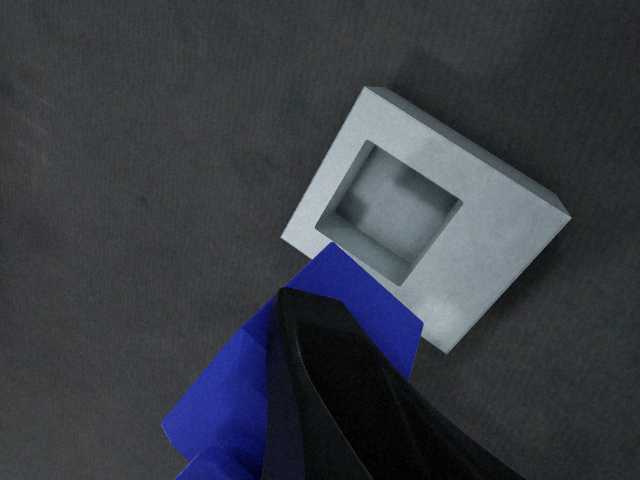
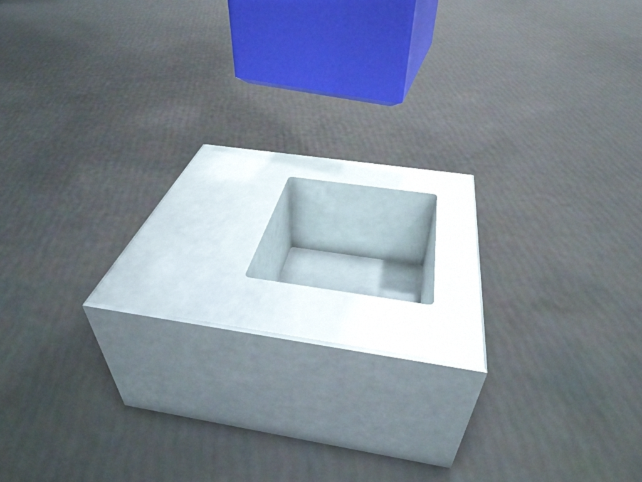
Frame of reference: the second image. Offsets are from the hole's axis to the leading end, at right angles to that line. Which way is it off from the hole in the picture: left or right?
Left
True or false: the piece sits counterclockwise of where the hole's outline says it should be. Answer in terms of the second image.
False.
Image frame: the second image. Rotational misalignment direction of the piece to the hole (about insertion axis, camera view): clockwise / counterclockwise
clockwise
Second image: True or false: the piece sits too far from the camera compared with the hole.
True
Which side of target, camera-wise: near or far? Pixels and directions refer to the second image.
Far.
